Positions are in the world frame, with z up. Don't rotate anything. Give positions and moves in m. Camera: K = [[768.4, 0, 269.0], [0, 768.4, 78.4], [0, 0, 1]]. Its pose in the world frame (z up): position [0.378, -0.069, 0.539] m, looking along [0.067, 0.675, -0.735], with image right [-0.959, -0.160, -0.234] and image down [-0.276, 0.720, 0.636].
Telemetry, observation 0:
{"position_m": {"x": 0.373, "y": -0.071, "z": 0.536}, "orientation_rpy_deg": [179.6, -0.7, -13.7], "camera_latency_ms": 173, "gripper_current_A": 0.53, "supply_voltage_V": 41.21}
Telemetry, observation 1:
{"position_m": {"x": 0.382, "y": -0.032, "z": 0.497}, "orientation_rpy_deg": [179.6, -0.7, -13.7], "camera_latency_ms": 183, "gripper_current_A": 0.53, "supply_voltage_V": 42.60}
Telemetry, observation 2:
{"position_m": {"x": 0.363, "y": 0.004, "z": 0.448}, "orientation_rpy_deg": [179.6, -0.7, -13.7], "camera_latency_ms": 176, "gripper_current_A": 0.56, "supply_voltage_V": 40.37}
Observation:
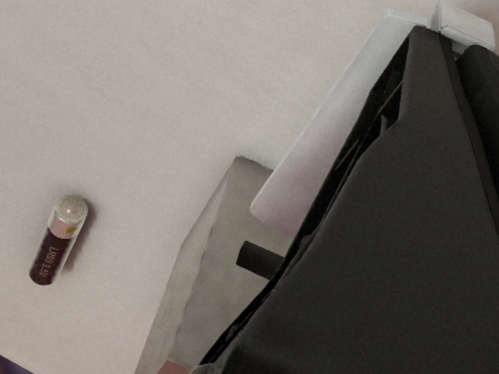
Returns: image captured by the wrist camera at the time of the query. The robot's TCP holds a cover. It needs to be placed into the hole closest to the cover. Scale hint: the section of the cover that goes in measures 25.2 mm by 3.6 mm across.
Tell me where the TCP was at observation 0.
{"x": 0.373, "y": -0.071, "z": 0.536}

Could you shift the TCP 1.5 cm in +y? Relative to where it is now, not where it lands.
{"x": 0.000, "y": 0.015, "z": 0.000}
